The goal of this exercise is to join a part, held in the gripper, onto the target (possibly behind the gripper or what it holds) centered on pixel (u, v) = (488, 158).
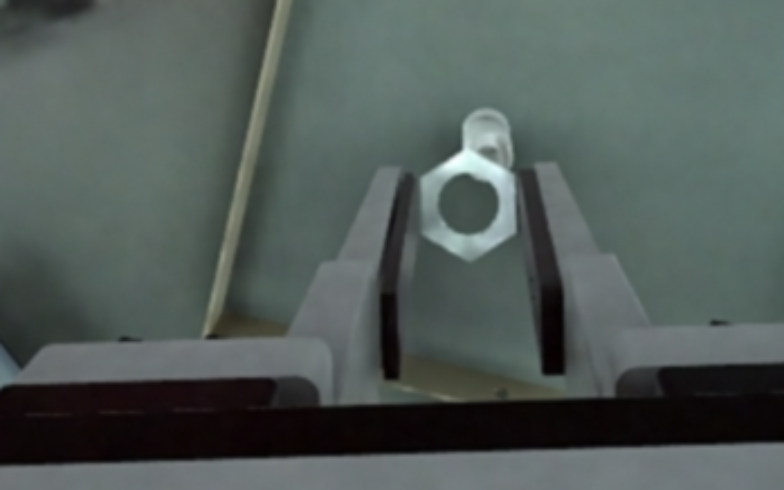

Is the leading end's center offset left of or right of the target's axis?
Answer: left
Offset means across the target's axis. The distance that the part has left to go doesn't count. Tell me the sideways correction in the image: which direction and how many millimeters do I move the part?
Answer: Right, 4.2 mm
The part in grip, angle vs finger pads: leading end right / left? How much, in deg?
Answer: right, 1°
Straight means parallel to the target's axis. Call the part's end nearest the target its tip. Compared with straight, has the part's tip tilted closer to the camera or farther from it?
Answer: Farther from the camera.
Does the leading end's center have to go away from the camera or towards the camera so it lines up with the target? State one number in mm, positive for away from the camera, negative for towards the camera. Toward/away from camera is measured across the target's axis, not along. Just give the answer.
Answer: +2.4
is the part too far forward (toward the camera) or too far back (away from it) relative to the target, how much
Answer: too far forward, 2.4 mm
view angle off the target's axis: 21°
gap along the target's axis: 28.0 mm
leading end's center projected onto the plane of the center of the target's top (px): (468, 148)
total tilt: 19°
